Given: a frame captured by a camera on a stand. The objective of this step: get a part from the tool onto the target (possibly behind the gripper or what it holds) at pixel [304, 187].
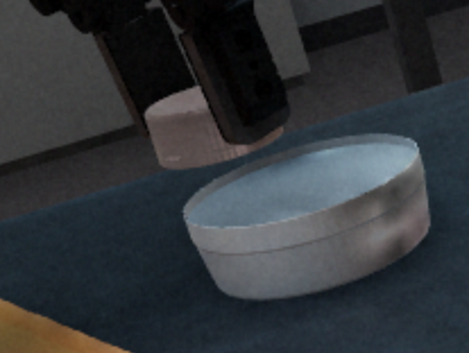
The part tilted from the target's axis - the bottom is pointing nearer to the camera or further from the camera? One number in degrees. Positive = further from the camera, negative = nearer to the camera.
-1
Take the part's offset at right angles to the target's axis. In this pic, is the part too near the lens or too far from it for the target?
Too near
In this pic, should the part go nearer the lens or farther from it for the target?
Farther
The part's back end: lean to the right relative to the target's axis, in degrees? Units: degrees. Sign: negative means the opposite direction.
1
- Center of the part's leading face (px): [222, 146]
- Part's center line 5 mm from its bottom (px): [217, 131]
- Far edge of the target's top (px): [292, 157]
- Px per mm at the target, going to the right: 3.1
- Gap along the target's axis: 2.38 cm
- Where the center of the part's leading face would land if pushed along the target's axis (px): [245, 215]
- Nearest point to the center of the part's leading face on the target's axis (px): [283, 120]
